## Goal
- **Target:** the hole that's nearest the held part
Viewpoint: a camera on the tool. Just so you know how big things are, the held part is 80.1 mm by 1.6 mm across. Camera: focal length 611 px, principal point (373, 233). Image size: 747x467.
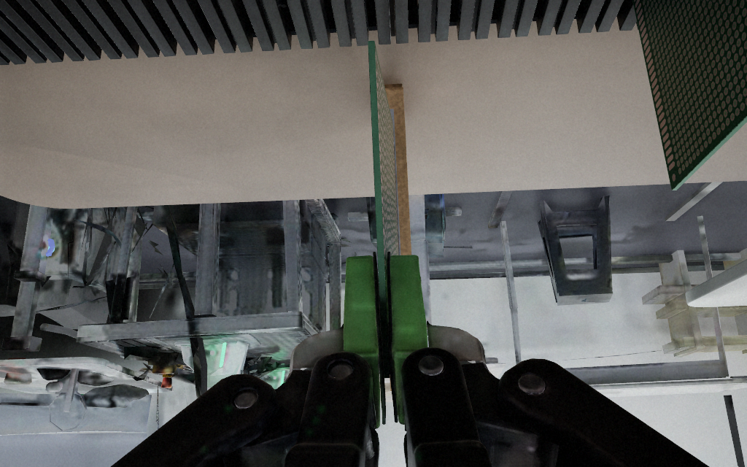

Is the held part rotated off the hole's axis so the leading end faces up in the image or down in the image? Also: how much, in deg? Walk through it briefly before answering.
Leading end at (395, 215)
50 mm back along its center line: (390, 213)
If it were straight, that would be at (393, 207)
The difference has a component of 6.6 px down in the image
At about 2.84 px/mm, that's 6.6 / 2.84 = 2.3 mm
Its tail end leans asin(2.3 / 50) = 3° that way, so its leading end points up in the image
Answer: 3° up
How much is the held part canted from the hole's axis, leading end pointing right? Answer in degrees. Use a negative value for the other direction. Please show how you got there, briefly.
Leading end at (395, 215)
50 mm back along its center line: (390, 213)
If it were straight, that would be at (393, 207)
The difference has a component of 2.7 px left
At about 2.85 px/mm, that's 2.7 / 2.85 = 0.9 mm
Its tail end leans asin(0.9 / 50) = 1° that way, so its leading end points right
Answer: 1
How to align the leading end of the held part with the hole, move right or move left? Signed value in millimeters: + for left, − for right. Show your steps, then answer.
Leading end at (395, 215), hole at (393, 224)
Gap along the axis ≈ 5.4 mm
Pushed straight in, it lands at (395, 215)
Its miss has a component of 1.8 px right
Scale that way ≈ 2.26 px/mm
Offset = 1.8 / 2.26 = 0.8 mm
Answer: 0.8
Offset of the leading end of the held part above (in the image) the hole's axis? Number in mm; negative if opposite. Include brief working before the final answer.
Leading end at (395, 215), hole at (393, 224)
Gap along the axis ≈ 5.4 mm
Pushed straight in, it lands at (395, 215)
Its miss has a component of 8.6 px up in the image
Scale that way ≈ 2.26 px/mm
Offset = 8.6 / 2.26 = 3.8 mm
Answer: 3.8
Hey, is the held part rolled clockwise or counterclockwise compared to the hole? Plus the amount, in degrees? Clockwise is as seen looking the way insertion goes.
0°
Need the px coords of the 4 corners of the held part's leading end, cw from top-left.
(389, 122), (392, 122), (400, 307), (397, 307)
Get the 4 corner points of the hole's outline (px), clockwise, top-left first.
(384, 131), (393, 131), (402, 318), (393, 318)
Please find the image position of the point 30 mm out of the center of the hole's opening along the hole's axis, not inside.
(392, 221)
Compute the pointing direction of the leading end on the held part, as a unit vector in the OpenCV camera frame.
[0.07, -0.02, 1.00]
